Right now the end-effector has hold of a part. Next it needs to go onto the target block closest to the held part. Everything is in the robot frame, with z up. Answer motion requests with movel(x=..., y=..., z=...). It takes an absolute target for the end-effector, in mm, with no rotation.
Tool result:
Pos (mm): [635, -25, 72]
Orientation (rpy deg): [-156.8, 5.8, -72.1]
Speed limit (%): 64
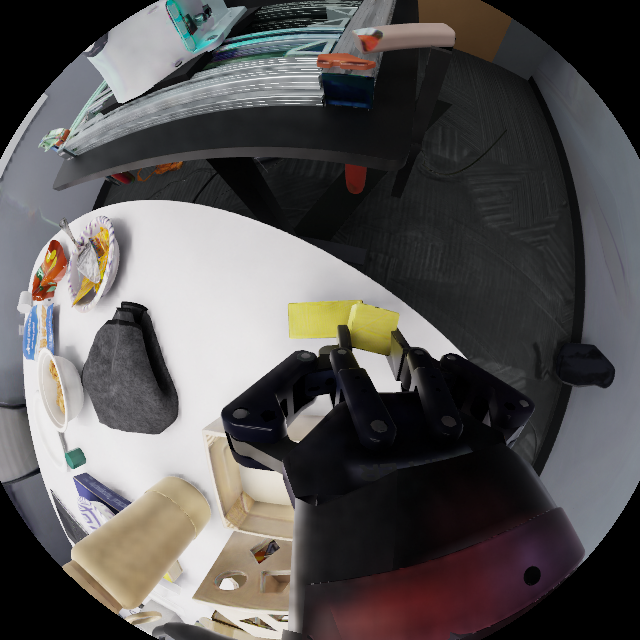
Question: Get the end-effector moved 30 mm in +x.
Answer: movel(x=665, y=-25, z=72)
